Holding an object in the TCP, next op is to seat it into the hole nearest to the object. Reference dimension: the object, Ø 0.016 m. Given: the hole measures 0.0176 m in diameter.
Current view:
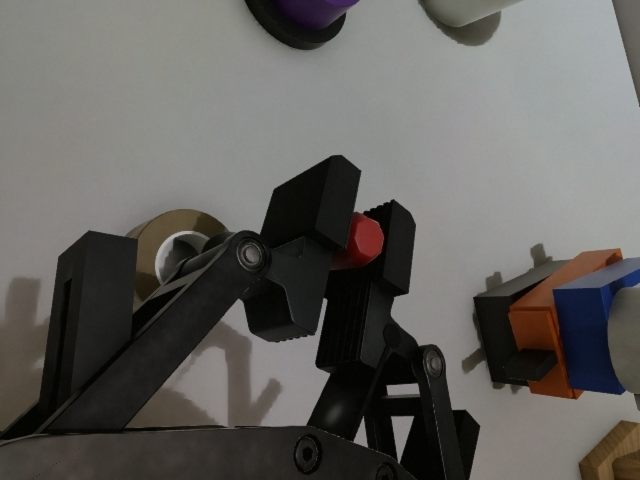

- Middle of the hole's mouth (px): (190, 265)
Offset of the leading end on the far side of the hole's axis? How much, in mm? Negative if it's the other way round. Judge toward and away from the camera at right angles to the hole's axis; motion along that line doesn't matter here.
10.1
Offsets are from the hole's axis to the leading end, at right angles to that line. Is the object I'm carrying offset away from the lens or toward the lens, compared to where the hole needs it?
It's offset away from the lens.
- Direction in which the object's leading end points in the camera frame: [-0.60, 0.11, 0.79]
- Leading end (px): (226, 260)
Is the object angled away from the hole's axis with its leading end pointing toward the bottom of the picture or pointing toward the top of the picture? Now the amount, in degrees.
1° up
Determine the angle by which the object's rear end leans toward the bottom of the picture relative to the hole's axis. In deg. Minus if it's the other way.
1
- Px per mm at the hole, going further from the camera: 3.5
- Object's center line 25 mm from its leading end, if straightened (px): (271, 251)
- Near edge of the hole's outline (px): (159, 271)
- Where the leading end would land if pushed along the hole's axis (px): (223, 260)
